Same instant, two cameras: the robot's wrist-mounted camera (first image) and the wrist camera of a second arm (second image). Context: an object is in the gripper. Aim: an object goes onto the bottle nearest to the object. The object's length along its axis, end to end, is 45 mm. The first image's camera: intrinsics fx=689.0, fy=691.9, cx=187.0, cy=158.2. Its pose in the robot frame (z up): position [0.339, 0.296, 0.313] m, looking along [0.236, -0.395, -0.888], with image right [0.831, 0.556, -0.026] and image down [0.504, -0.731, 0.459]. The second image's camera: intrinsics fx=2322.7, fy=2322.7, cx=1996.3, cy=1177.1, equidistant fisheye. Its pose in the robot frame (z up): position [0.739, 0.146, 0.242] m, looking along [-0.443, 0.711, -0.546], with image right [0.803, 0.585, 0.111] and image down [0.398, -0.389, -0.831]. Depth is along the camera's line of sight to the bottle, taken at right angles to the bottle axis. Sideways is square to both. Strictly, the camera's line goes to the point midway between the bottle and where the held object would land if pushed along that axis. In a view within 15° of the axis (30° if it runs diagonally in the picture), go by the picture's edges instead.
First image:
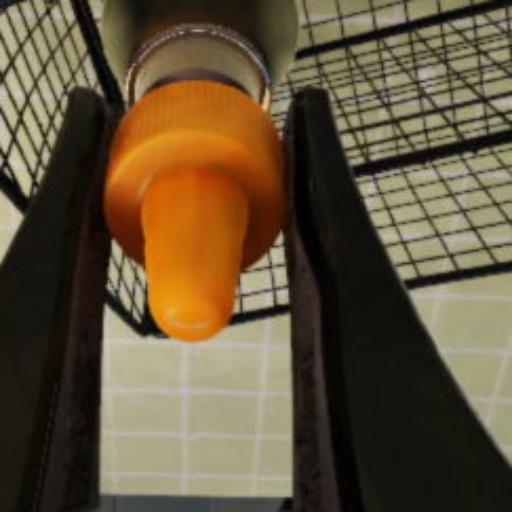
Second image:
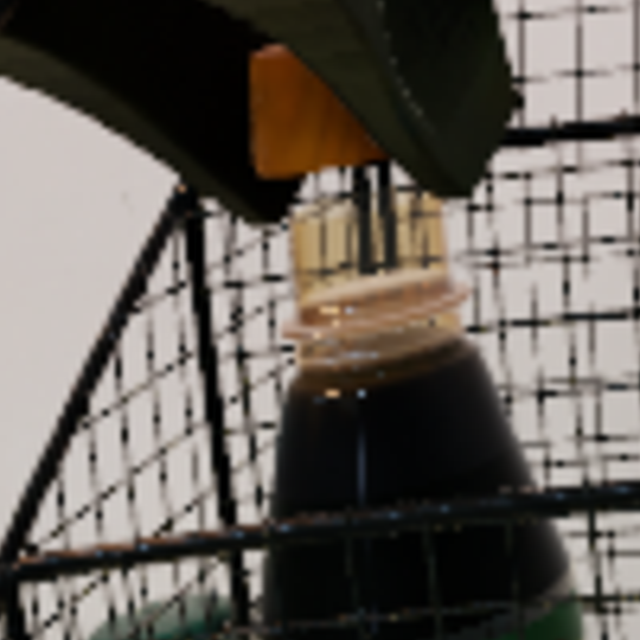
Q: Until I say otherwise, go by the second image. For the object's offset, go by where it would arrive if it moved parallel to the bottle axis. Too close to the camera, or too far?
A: Too close.
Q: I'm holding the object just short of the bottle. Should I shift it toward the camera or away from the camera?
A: I should shift it away from the camera.
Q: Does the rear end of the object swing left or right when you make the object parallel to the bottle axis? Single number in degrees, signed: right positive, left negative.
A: 1
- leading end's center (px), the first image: (196, 158)
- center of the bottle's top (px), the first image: (197, 102)
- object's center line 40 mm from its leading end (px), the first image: (191, 301)
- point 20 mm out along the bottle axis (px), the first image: (196, 144)
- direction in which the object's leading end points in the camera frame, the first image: [0.03, -0.48, 0.88]
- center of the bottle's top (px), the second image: (373, 289)
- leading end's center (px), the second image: (353, 152)
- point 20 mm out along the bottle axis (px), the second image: (361, 162)
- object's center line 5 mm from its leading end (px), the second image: (350, 119)
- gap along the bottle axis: 22.0 mm
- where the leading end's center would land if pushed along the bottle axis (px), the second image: (366, 292)
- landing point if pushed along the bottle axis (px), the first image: (198, 110)
